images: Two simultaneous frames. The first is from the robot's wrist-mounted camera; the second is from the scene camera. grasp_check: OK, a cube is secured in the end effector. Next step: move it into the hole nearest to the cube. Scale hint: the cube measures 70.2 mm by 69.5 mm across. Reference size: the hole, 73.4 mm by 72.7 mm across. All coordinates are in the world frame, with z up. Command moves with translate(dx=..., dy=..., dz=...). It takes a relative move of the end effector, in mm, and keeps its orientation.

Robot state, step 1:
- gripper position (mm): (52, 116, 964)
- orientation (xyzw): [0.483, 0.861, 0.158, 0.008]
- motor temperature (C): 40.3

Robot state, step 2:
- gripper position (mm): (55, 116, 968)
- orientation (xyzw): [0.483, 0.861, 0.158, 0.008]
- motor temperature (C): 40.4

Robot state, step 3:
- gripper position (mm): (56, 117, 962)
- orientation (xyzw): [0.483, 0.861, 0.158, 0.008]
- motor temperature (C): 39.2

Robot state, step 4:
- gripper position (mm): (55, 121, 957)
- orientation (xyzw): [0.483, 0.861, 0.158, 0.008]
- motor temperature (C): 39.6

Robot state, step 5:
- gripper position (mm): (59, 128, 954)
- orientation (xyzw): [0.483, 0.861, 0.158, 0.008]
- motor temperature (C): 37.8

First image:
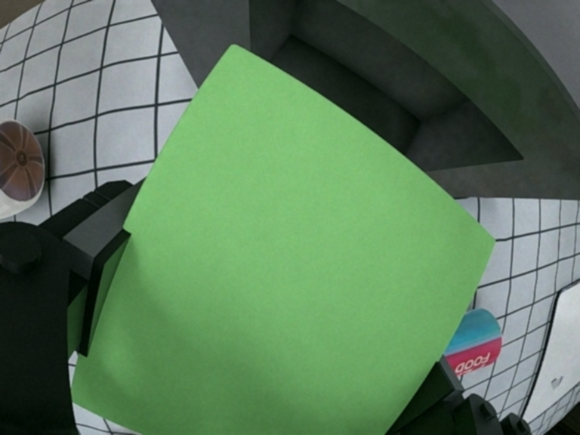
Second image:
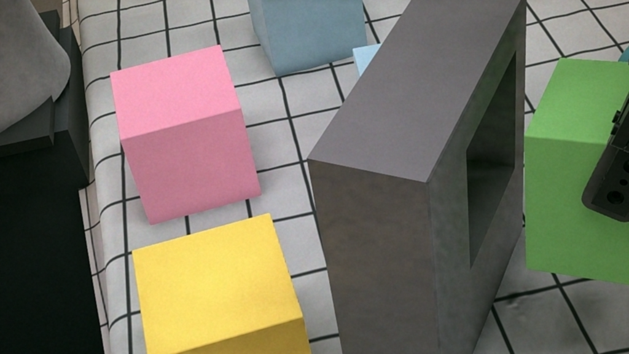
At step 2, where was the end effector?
(55, 116, 968)
